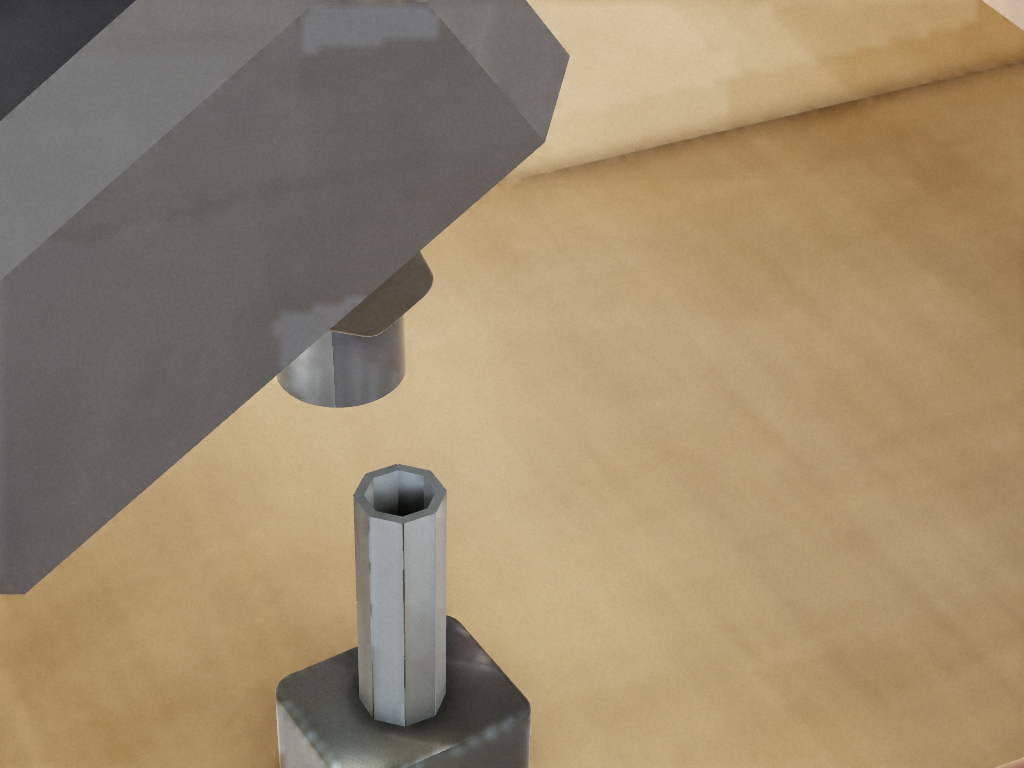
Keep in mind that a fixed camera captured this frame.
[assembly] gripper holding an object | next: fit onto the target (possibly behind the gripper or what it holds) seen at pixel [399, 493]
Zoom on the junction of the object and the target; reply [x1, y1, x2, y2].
[150, 270, 540, 660]
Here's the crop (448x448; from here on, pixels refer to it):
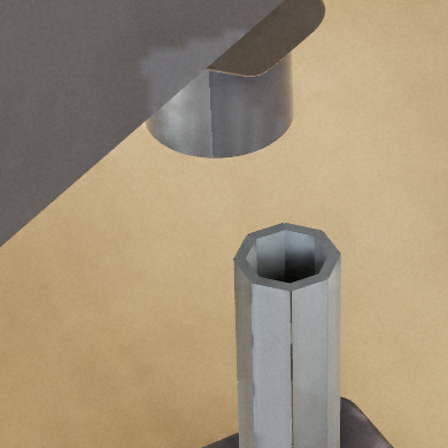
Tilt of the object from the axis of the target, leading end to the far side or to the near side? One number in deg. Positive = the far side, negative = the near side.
+1
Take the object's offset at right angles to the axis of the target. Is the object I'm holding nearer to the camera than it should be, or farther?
It's nearer than it should be.
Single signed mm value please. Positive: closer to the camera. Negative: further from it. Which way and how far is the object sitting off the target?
4
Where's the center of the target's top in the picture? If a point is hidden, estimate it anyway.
(287, 256)
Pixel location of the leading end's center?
(219, 111)
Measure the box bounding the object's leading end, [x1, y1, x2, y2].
[143, 66, 294, 158]
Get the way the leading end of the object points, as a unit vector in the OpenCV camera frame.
[-0.01, 0.79, 0.62]
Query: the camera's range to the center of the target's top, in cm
30.1 cm
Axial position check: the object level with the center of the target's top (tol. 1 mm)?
no
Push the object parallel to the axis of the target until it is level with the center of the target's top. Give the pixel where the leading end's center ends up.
(224, 279)
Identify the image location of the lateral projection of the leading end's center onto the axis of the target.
(285, 88)
